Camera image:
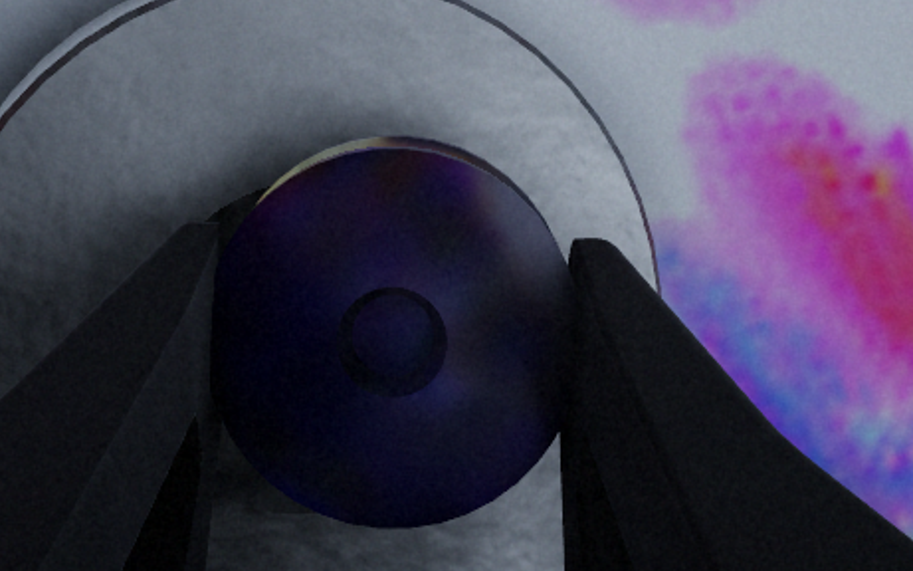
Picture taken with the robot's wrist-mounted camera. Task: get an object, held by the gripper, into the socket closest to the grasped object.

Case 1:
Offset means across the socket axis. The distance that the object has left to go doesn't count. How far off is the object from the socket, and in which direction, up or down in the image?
5 mm up
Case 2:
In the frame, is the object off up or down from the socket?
up
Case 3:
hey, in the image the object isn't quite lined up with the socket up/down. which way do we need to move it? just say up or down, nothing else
down
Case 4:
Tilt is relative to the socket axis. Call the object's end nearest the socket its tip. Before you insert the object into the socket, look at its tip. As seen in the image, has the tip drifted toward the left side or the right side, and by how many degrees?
The right side, 14 degrees
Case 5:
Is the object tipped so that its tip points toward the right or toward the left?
Its tip points toward the right.
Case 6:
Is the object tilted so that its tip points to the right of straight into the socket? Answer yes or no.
yes
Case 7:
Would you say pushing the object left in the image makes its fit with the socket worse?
No
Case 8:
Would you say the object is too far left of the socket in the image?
No
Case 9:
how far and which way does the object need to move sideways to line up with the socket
6 mm left
